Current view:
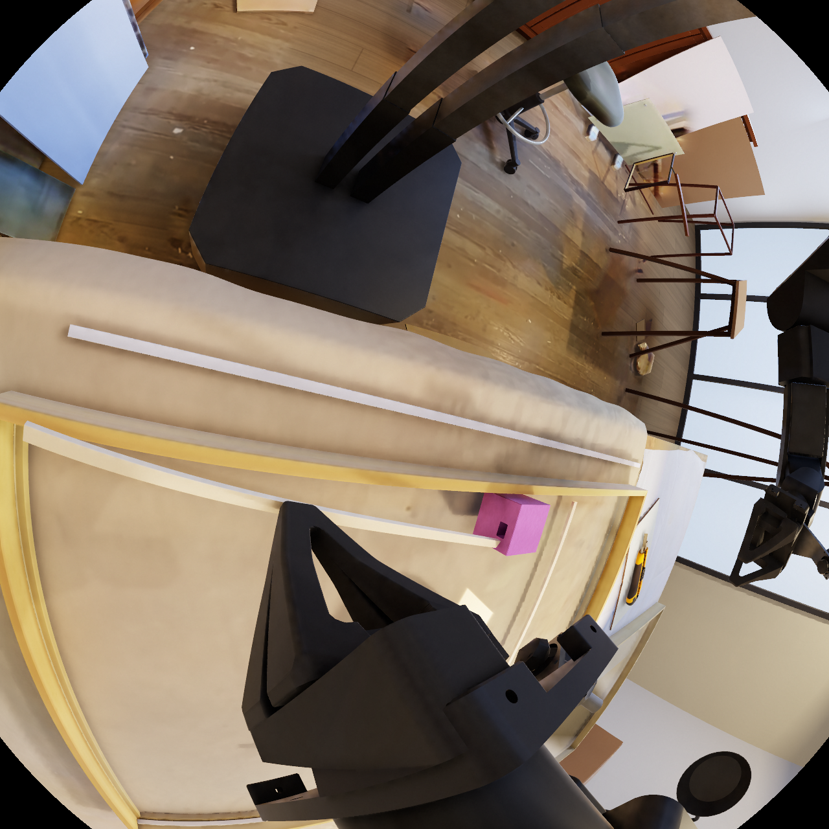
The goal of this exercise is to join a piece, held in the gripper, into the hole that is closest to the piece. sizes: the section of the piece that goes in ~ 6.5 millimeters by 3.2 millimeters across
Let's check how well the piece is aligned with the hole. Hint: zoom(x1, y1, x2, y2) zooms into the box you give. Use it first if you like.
zoom(430, 500, 530, 600)
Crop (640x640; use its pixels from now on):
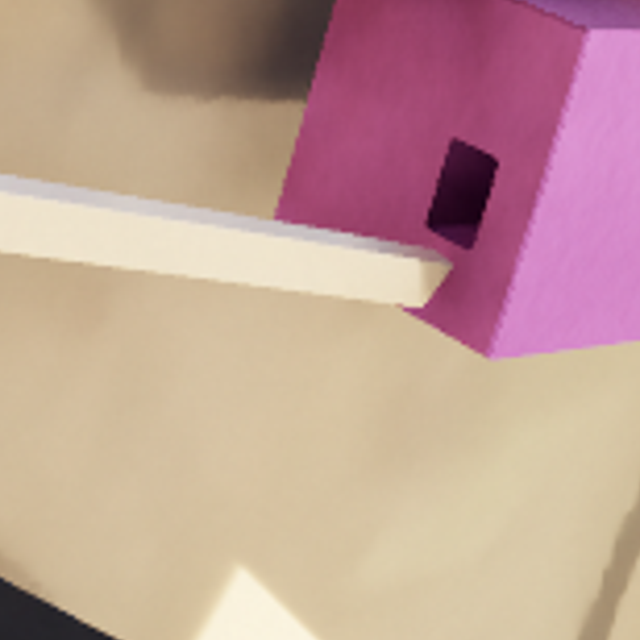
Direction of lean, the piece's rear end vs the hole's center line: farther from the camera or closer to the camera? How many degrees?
closer, 12°
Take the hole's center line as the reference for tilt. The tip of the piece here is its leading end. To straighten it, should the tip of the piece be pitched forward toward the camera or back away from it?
The tip should be pitched forward toward the camera.
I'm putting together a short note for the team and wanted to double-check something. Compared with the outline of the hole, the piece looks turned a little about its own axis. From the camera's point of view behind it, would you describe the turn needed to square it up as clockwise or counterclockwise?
Counterclockwise
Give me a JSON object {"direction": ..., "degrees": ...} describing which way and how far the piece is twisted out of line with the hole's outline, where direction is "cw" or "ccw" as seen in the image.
{"direction": "cw", "degrees": 14}
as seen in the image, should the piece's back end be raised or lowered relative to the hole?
it should be lowered.
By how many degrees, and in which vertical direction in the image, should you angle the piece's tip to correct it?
5° up
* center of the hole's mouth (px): [461, 194]
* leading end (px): [427, 278]
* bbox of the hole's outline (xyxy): [424, 135, 500, 252]
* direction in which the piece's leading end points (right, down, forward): [0.68, 0.32, 0.66]
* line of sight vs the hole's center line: 41°
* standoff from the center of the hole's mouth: 3 mm
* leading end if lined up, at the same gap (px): [440, 194]
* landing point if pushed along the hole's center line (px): [448, 276]
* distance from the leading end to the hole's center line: 9 mm
